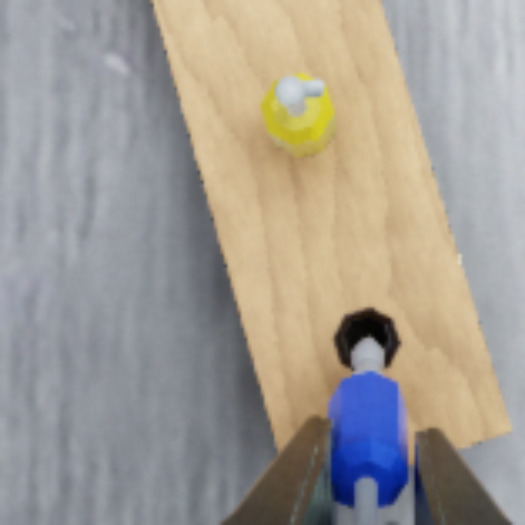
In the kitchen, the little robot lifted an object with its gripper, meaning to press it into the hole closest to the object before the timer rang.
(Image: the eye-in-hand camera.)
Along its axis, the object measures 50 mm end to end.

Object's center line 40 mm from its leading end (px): [365, 513]

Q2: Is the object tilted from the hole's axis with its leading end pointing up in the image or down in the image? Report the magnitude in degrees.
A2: Up, 25°

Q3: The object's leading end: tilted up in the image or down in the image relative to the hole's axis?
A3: Up
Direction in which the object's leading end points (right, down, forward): [-0.05, -0.27, 0.96]
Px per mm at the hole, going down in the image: 7.3

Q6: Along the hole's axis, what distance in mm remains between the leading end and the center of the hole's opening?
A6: Hard to tell when looking along the axis: about 0 to 10 mm. A look from the side would settle it.
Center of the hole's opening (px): [366, 341]
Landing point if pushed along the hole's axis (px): [368, 341]
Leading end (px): [368, 341]
